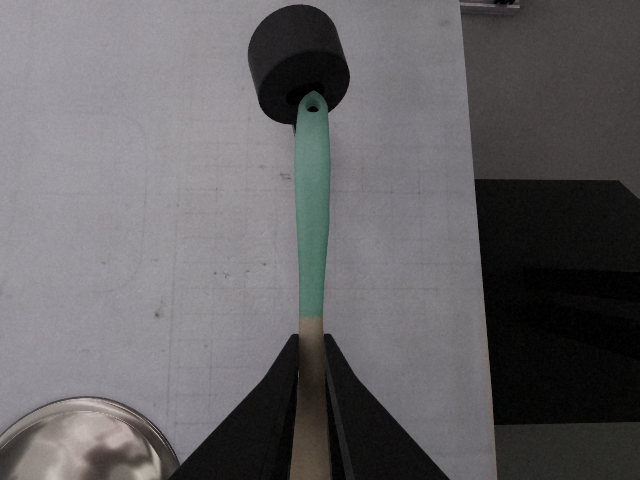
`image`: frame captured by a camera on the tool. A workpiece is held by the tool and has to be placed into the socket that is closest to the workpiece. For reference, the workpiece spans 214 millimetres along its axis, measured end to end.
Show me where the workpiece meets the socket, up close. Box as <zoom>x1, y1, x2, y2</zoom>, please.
<zoom>260, 50, 440, 230</zoom>
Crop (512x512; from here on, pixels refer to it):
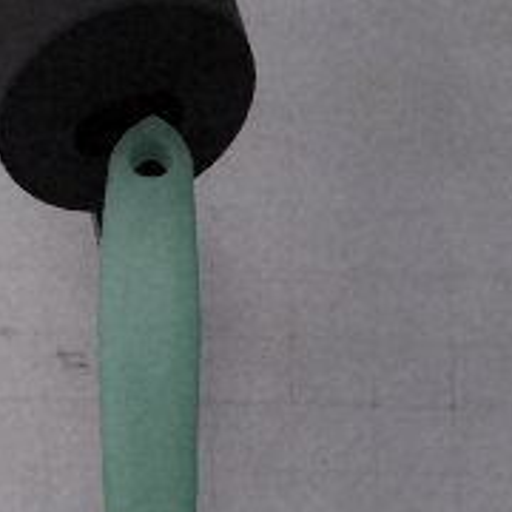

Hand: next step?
Swing the workpiece's back end 15° to the right and 3° away from the viewer, pivoting on its leading end. Shift the workpiece 4 mm to the left. Then slide it straight in.

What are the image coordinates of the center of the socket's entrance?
(128,127)

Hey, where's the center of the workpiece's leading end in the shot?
(152,127)

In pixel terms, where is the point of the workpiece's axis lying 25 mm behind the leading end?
(152,262)

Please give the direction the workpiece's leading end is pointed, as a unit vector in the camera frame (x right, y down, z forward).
[0.00, -1.00, 0.08]
